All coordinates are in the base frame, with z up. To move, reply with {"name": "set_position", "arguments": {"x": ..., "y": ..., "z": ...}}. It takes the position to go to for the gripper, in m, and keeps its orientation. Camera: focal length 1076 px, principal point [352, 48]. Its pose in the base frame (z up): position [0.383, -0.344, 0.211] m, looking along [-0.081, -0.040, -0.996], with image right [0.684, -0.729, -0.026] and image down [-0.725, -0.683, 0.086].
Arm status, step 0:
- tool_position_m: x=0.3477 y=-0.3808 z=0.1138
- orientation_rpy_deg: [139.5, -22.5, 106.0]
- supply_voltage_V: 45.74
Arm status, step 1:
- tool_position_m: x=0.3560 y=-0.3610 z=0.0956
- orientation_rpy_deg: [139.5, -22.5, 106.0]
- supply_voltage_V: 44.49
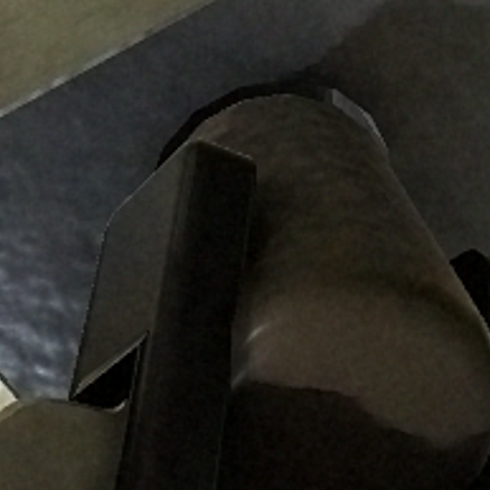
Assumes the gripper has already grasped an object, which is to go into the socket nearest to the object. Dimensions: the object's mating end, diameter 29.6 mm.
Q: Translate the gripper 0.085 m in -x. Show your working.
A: Now at x=0.3560 y=-0.3610 z=0.0956
Move by x=-0.0850 y=0.0000 z=0.0000
x: 0.3560 - 0.0850 = 0.2710
y: -0.3610 + 0.0000 = -0.3610
z: 0.0956 + 0.0000 = 0.0956
Final answer: {"name": "set_position", "arguments": {"x": 0.2710, "y": -0.3610, "z": 0.0956}}
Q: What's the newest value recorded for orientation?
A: [139.5, -22.5, 106.0]
